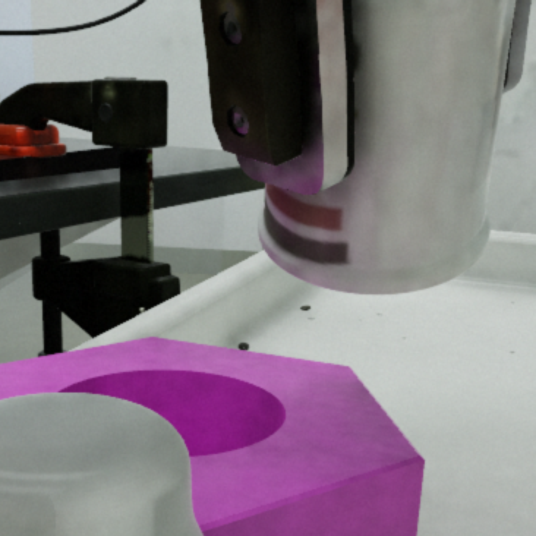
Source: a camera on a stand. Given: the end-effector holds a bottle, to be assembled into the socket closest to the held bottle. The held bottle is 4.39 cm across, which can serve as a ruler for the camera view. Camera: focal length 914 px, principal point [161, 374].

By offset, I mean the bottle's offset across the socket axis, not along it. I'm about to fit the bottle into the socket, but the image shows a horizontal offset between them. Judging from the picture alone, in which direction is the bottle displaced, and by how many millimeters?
Right, 39 mm.
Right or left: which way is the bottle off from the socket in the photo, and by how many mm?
Right, 39 mm
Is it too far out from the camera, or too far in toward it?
Too far out from the camera, 11 mm.
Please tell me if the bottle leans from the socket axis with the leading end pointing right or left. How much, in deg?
right, 3 degrees
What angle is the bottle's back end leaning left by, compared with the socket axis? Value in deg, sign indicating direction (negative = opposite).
3
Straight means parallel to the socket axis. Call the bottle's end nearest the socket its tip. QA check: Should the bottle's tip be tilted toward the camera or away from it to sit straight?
The tip should be tilted 22° toward the camera.
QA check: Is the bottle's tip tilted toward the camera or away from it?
The tip is tilted 22° away from the camera.
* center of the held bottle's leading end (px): [370, 231]
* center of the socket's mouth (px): [164, 408]
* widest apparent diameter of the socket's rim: 243 px
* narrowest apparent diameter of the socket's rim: 87 px
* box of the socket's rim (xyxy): [42, 369, 285, 457]
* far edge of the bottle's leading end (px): [362, 176]
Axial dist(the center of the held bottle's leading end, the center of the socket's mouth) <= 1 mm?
no
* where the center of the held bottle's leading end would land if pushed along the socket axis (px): [357, 398]
